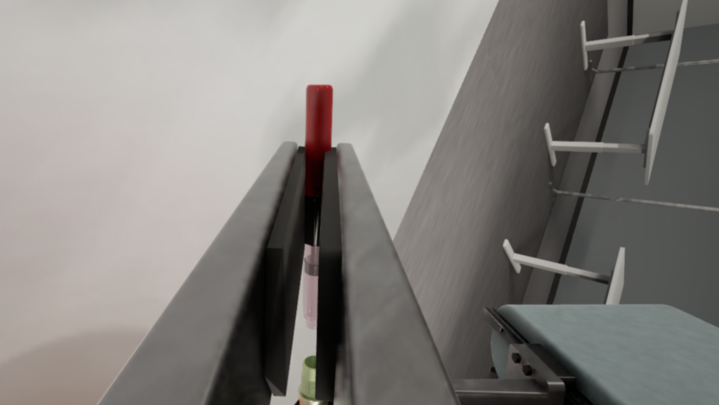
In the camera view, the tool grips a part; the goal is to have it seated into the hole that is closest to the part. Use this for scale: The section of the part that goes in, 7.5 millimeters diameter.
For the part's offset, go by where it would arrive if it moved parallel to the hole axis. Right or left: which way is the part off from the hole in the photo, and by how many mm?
Left, 0.6 mm

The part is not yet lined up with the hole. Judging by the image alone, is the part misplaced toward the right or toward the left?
Toward the left

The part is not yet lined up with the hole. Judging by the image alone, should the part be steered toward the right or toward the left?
Toward the right

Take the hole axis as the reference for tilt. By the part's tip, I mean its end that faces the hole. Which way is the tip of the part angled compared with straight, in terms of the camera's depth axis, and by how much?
Away from the camera, 13°

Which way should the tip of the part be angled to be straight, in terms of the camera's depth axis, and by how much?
Toward the camera, 13°

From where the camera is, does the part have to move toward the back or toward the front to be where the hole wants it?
back

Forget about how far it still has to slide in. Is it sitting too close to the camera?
Yes

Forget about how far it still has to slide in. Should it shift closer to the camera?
No
